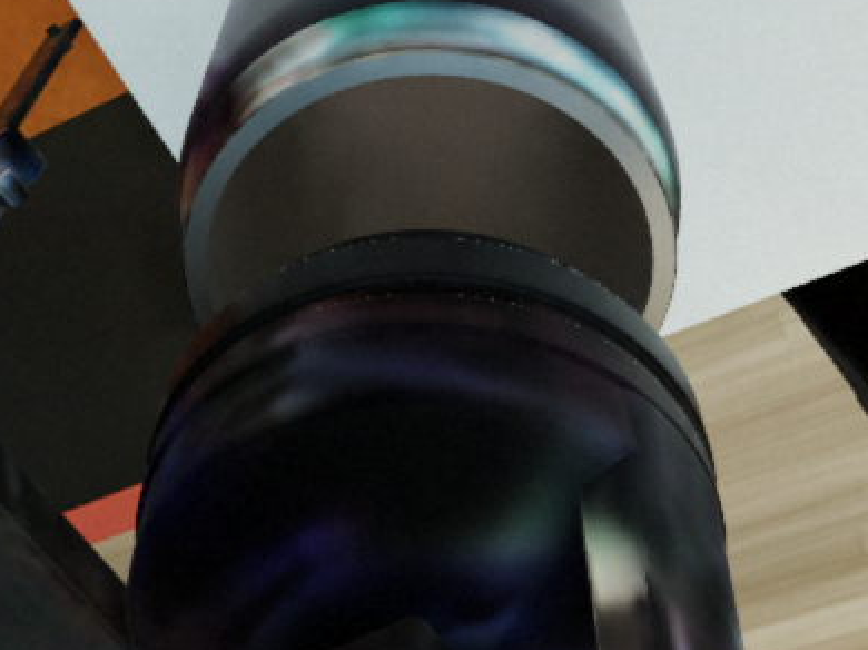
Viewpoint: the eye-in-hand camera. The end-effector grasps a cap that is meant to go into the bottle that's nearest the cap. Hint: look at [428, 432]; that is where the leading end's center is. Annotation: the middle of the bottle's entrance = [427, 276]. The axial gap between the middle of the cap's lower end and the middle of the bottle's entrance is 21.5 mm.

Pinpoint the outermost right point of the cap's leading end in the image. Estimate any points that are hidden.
[667, 433]
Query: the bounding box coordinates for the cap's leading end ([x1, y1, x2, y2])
[194, 230, 667, 601]
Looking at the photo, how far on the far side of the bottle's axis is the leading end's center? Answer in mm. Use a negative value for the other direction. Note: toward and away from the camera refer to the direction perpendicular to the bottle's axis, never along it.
12.9
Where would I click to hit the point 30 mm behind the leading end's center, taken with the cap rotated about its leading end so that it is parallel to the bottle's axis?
[430, 593]
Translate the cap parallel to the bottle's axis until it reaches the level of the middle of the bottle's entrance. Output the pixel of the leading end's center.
[426, 342]
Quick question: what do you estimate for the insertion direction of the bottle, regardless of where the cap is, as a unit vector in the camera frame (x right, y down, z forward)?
[0.03, -0.49, 0.87]
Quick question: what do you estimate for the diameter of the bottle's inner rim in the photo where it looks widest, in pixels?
447 px
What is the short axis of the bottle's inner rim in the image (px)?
371 px
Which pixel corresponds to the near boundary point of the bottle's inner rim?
[424, 72]
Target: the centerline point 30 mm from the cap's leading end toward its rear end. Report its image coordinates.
[426, 589]
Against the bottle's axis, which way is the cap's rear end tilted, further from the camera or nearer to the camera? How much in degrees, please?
nearer, 1.4°
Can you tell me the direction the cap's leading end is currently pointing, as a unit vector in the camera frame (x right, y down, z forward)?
[0.05, -0.47, 0.88]
